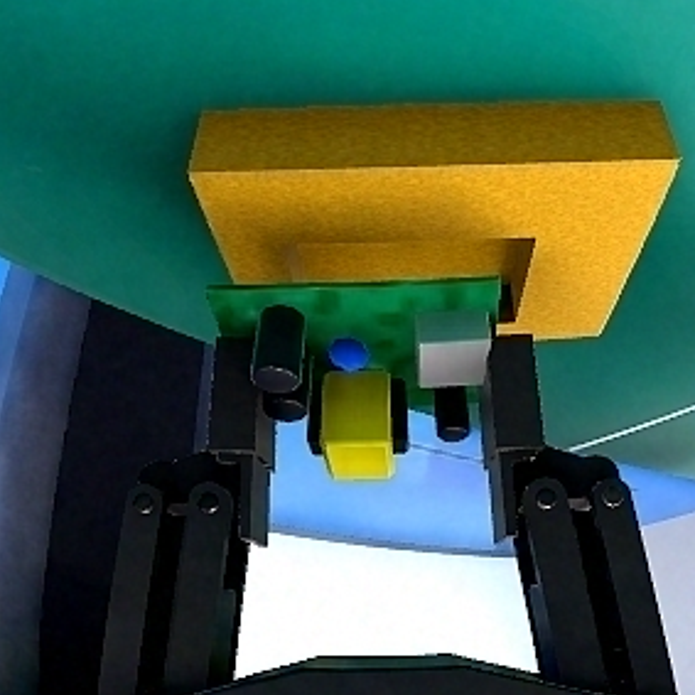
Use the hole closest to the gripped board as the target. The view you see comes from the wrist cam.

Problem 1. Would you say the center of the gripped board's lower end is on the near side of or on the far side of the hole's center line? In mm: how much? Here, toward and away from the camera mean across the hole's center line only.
Near side, 13.7 mm

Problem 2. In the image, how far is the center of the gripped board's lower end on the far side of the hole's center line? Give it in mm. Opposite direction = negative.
-13.7

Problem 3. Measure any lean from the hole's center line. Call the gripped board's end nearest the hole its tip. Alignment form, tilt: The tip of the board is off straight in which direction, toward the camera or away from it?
The tip is off straight by 13° away from the camera.

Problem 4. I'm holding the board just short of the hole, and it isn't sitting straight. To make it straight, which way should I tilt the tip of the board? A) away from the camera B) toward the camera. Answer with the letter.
B

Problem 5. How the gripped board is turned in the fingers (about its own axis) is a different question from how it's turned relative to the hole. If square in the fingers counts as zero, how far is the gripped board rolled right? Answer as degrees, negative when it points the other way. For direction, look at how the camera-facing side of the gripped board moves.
-2
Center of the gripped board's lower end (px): [359, 349]
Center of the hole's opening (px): [410, 289]
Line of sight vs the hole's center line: 61 deg
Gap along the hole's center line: 20.0 mm
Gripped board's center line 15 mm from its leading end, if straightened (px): [359, 428]
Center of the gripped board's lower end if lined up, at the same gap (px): [413, 377]
